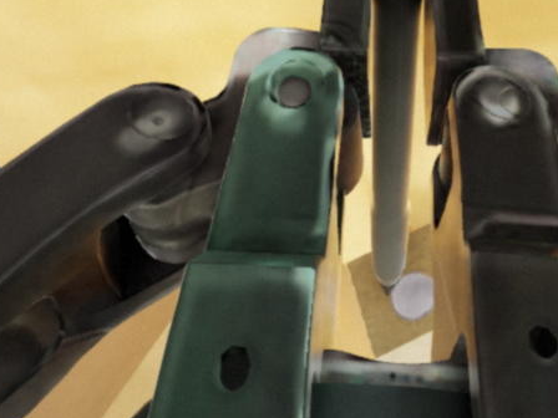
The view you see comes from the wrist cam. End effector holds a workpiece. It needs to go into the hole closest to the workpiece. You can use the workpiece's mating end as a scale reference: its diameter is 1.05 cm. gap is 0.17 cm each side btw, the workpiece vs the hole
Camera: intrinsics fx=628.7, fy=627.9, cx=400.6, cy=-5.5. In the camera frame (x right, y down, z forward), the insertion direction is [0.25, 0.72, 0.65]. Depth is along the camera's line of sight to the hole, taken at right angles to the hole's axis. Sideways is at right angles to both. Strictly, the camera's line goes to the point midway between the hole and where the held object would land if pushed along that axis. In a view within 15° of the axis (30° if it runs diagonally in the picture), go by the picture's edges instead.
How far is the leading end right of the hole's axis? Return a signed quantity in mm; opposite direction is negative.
-6
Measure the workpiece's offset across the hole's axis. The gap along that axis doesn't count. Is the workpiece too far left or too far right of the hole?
left
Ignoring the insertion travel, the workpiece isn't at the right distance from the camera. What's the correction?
Bring it closer to the camera.
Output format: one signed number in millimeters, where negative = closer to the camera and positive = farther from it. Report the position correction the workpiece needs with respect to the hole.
-4
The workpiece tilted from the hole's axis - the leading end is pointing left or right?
Left
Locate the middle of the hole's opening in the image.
x=413, y=295
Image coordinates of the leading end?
x=387, y=292
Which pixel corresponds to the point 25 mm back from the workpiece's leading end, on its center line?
x=389, y=250
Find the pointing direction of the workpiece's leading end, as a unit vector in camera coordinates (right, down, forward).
[-0.03, 0.78, 0.62]
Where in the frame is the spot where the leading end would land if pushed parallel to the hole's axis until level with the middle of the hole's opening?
x=390, y=296
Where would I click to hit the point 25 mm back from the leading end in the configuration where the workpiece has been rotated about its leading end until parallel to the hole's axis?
x=365, y=257
